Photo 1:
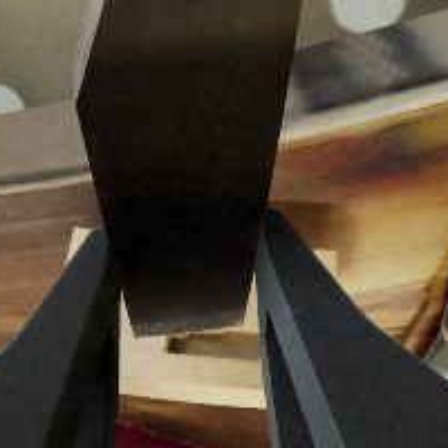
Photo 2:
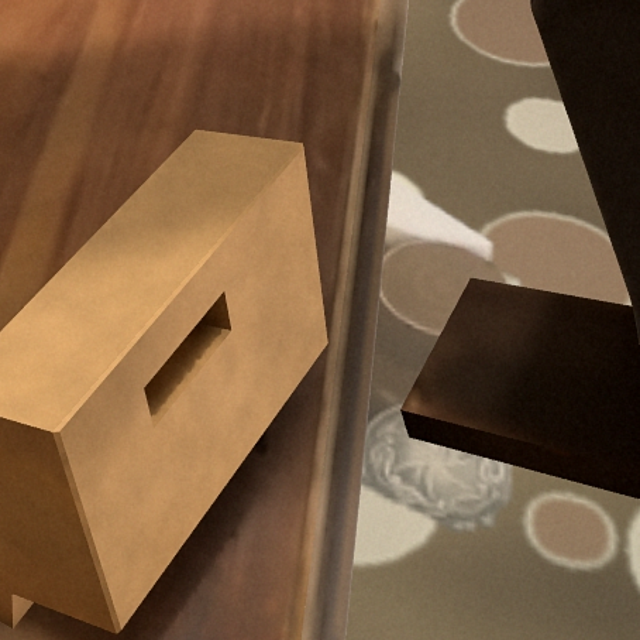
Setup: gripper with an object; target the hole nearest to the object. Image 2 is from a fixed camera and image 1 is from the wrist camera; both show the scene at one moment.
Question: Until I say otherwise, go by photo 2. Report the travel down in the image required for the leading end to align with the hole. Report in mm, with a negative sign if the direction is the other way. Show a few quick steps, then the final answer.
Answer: Leading end at (437, 356), hole at (189, 358)
Gap along the axis ≈ 34.2 mm
Pushed straight in, it lands at (198, 305)
Its miss has a component of 52.9 px up in the image
Scale that way ≈ 7.32 px/mm
Offset = 52.9 / 7.32 = 7.2 mm
Answer: +7.2

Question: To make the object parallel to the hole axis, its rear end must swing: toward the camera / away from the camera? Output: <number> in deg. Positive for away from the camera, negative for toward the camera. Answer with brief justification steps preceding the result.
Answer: If it were straight, the object would be seen about 72° from end-on
It's seen about 71° from end-on
Its rear end leans 72 - 71 = 1° toward the camera, so its leading end points away from the camera
Answer: +1

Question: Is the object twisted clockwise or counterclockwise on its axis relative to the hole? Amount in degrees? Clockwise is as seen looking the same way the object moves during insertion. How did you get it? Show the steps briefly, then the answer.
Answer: Across its leading end, its midline runs from (404, 423) to (469, 291)
Matched to the hole, that would run from (401, 409) to (471, 306)
So it's rolled about 15° counterclockwise
Answer: 15° counterclockwise

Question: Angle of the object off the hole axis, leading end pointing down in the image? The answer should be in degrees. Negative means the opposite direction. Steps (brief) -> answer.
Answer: Leading end at (437, 356)
20 mm back along its center line: (603, 393)
If it were straight, that would be at (605, 391)
The difference has a component of 2.3 px down in the image
At about 8.81 px/mm, that's 2.3 / 8.81 = 0.3 mm
Its rear end leans asin(0.3 / 20) = 1° that way, so its leading end points up in the image
Answer: -1

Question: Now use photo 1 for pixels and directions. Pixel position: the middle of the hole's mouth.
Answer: (212, 343)

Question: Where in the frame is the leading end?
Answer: (186, 318)

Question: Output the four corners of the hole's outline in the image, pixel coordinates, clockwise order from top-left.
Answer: (167, 324), (261, 333), (258, 361), (163, 352)

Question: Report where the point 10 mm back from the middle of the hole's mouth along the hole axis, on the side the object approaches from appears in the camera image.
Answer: (212, 330)

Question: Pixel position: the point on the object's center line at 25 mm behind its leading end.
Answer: (186, 271)

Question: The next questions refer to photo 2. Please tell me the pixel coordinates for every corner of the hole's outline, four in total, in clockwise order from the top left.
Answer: (224, 290), (231, 330), (153, 428), (143, 388)

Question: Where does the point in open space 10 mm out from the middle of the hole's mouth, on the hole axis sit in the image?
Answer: (253, 373)

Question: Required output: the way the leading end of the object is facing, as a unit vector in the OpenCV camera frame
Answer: [-0.80, -0.23, 0.55]

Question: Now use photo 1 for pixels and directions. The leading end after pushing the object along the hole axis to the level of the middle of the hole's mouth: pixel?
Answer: (191, 364)

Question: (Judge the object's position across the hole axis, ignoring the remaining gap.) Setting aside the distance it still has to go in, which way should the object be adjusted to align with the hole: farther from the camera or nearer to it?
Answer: Farther
